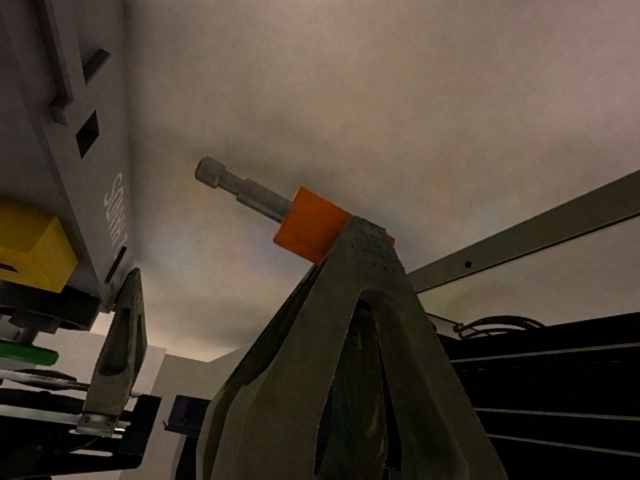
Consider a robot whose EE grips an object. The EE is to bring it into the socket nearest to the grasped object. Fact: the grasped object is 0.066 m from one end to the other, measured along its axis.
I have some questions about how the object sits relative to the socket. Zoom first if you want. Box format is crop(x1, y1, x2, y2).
crop(20, 0, 360, 340)
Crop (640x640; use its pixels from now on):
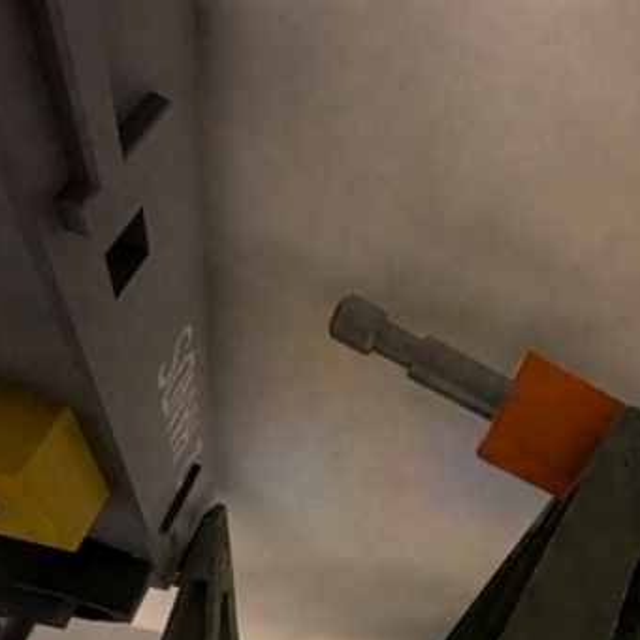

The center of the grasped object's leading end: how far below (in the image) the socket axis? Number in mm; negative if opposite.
-3

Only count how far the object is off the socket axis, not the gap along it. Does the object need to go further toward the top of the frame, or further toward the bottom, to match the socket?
Further toward the bottom

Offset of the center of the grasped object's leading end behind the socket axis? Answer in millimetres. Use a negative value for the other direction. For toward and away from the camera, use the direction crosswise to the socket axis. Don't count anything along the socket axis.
4

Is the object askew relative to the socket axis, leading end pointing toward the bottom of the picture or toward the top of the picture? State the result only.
Up

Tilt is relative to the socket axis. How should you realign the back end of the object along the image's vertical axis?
Tilt it up

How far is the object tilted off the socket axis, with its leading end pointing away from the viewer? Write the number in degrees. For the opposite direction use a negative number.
10

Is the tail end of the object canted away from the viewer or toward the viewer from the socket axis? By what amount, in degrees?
Toward, 10°
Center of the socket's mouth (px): (128, 253)
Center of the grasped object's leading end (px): (339, 313)
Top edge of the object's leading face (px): (351, 290)
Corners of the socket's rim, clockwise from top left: (141, 205), (149, 252), (115, 300), (104, 254)
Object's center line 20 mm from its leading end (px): (455, 375)
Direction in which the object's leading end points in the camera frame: [-0.87, -0.46, -0.19]
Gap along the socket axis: 26 mm
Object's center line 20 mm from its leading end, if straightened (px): (459, 363)
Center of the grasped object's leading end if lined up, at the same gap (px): (330, 334)
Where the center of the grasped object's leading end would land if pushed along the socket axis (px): (149, 234)
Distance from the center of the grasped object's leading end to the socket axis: 6 mm
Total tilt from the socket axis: 12°
